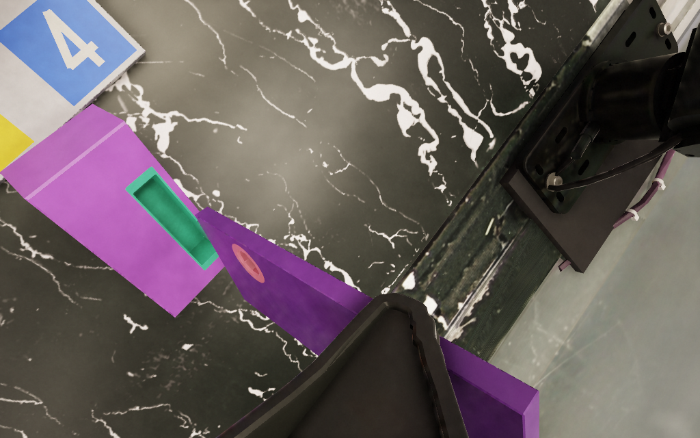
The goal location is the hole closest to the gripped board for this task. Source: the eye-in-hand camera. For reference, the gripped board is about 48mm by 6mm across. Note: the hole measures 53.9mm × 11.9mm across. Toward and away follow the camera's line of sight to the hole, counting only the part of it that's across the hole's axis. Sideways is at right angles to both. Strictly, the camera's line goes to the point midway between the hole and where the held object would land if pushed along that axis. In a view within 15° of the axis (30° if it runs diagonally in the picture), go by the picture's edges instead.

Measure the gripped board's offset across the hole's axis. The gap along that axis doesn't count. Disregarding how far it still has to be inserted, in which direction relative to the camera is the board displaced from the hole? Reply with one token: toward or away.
away
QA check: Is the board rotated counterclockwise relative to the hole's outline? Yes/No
No
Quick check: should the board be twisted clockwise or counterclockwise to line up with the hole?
counterclockwise
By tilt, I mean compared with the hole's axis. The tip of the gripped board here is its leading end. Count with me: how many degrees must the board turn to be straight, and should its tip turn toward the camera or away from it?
8 degrees, toward the camera.
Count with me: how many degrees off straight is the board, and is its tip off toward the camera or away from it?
8 degrees, away from the camera.
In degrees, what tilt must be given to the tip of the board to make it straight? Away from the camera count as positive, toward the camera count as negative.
-8°
